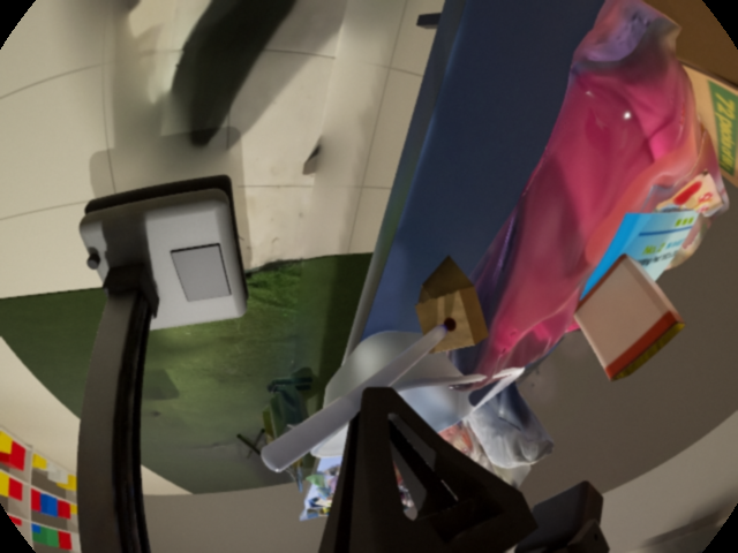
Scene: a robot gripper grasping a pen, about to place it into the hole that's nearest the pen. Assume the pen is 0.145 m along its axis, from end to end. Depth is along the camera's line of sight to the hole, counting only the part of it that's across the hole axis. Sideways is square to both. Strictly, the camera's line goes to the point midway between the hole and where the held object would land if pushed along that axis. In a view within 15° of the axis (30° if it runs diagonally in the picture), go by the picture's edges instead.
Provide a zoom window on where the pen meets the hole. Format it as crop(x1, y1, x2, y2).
crop(360, 250, 480, 370)
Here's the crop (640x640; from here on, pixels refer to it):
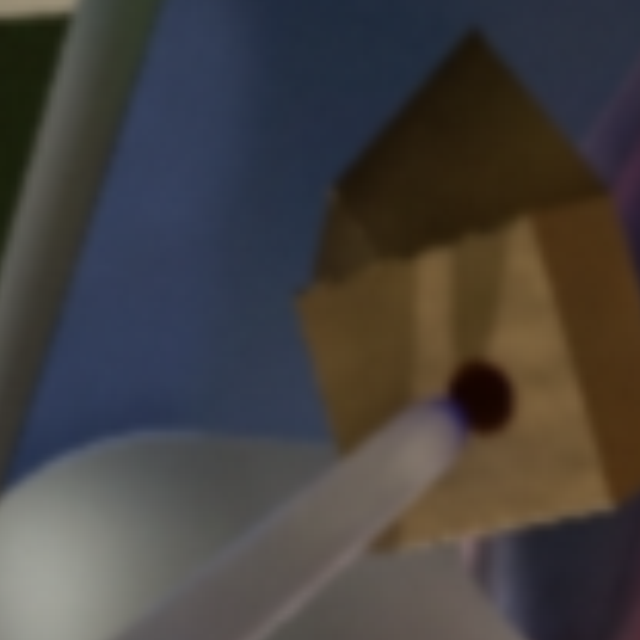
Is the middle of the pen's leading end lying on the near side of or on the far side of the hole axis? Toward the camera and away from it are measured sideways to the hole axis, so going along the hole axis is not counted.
far side
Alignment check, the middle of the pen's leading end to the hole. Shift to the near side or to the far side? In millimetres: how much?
near side, 4.8 mm
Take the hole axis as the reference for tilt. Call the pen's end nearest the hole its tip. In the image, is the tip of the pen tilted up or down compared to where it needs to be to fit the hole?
up
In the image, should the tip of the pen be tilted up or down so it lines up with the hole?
down
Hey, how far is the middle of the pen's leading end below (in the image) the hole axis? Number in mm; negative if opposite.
1.1
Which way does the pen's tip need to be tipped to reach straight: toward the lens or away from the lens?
Toward the lens, by 5°.
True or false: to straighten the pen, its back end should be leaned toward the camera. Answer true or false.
false
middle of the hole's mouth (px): (480, 397)
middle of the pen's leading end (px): (445, 421)
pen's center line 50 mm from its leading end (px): (260, 580)
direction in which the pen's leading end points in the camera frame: [0.58, -0.18, 0.79]
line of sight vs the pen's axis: 30°
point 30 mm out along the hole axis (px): (351, 450)
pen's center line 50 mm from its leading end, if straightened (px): (200, 520)
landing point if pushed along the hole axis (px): (454, 417)
